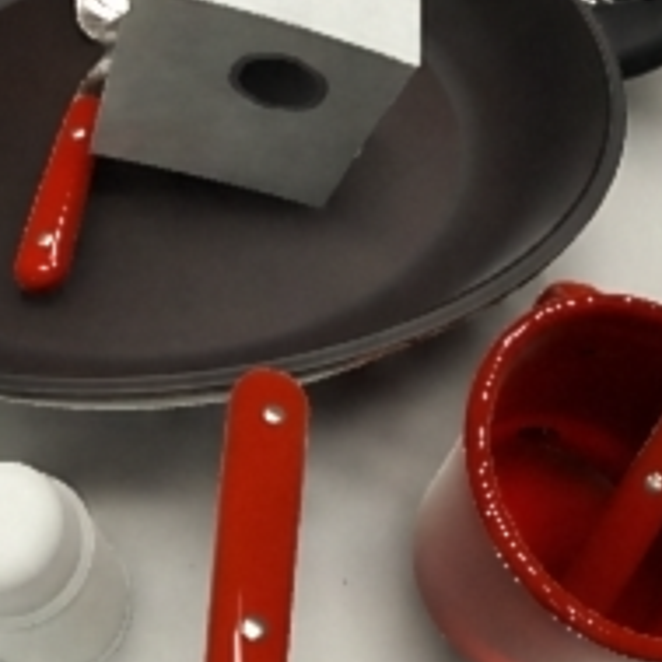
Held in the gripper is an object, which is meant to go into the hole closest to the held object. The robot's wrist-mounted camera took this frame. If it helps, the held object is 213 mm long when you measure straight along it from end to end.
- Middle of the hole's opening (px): x=278, y=82
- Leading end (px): x=272, y=376
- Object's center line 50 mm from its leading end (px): x=254, y=561
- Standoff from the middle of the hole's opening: 104.9 mm
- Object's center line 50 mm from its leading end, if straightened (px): x=252, y=589
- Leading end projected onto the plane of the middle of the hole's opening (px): x=307, y=80
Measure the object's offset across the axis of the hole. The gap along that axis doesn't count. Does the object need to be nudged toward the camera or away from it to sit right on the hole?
Away from it
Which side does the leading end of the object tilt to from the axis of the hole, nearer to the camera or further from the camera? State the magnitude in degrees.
Further, 15°
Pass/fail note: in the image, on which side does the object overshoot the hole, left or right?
Right
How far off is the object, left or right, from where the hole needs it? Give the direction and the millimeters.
8.0 mm right
